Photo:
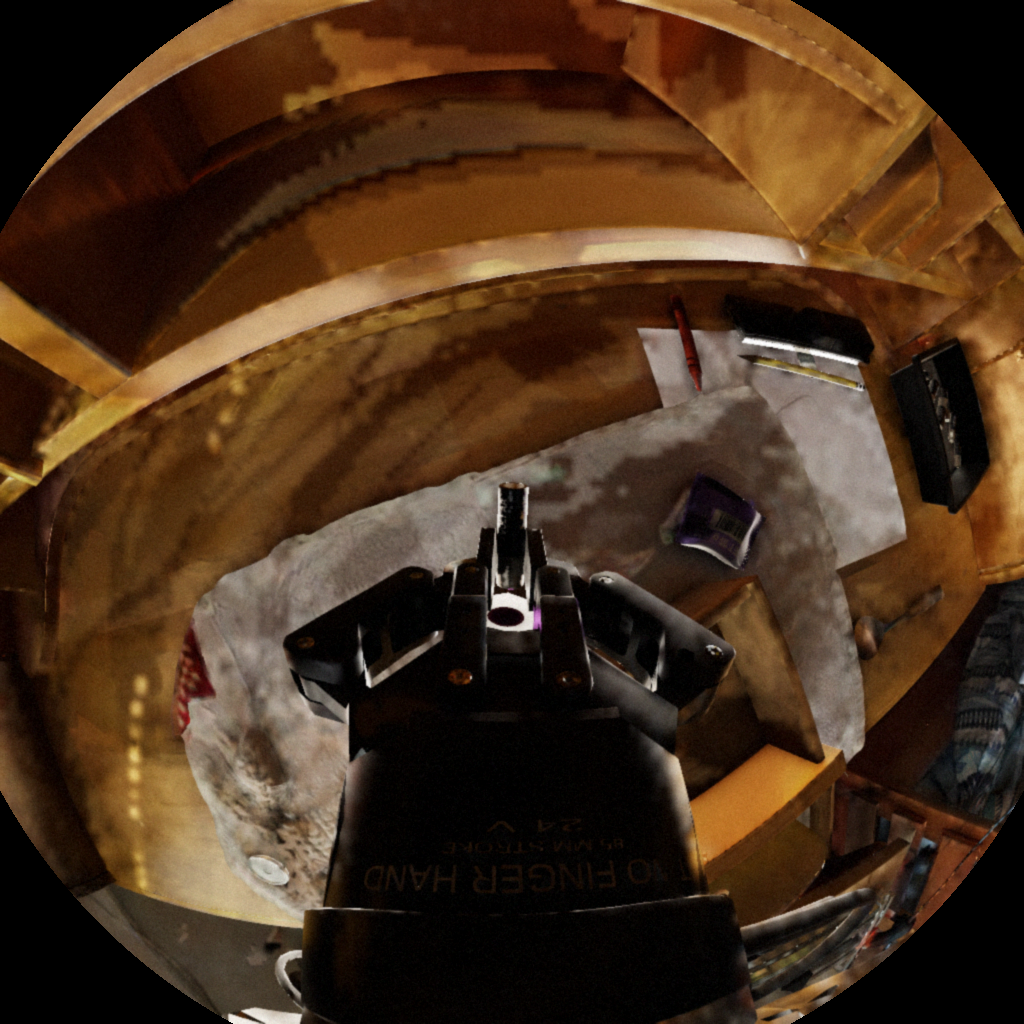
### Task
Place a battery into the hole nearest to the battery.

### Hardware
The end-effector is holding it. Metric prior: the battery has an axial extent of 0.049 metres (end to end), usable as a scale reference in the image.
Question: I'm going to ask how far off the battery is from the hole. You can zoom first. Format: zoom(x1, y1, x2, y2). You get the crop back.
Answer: zoom(400, 440, 610, 650)
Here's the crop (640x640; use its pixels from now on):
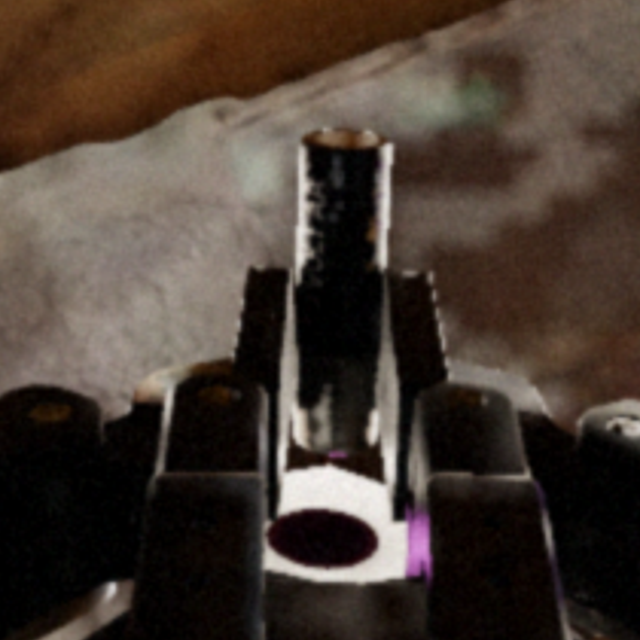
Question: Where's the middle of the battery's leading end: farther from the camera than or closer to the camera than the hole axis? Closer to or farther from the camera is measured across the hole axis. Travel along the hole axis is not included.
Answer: Farther
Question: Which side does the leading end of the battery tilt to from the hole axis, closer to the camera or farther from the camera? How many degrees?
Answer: Farther, 1°
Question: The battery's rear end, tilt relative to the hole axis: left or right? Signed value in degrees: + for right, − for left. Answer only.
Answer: -1
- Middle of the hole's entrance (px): (322, 537)
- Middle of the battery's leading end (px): (334, 443)
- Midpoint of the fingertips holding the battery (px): (338, 328)
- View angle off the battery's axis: 63°
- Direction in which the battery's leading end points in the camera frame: [-0.07, 0.95, 0.29]
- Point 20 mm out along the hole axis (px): (332, 427)
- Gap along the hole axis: 16.5 mm
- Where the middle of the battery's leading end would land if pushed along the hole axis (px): (325, 532)
